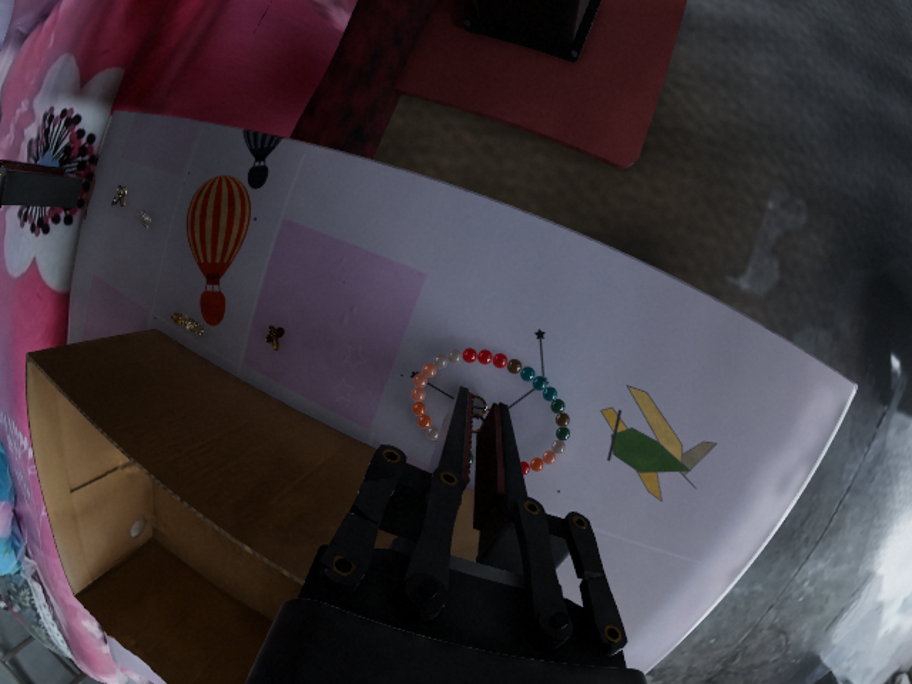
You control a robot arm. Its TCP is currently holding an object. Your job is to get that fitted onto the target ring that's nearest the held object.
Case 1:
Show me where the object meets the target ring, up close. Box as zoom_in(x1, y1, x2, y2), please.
zoom_in(420, 350, 570, 500)
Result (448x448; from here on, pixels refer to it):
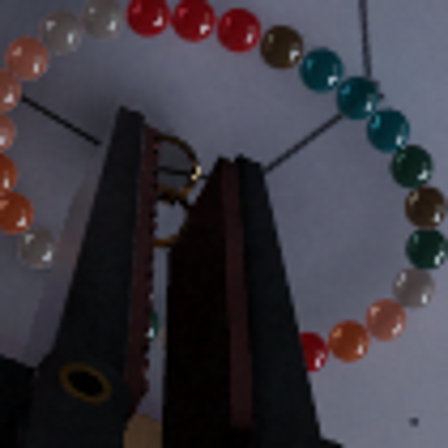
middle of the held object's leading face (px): x=153, y=212
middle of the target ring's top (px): x=163, y=173
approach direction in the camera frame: [0.17, -0.15, 0.97]
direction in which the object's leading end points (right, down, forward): [0.09, -0.39, 0.92]
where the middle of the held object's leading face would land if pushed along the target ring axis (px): x=162, y=191

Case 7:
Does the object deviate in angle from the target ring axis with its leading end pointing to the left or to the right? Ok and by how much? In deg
Can't tell exactly from this view: probably between 26 degrees left and 17 degrees right. A closer look or another angle would help.

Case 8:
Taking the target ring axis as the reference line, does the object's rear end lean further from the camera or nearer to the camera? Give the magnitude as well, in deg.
Unclear from this view: probably between 4 degrees nearer and 38 degrees further. A closer look or another angle would help.

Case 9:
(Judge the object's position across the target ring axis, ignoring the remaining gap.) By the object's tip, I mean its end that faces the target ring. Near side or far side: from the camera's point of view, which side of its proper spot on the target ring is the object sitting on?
Far side
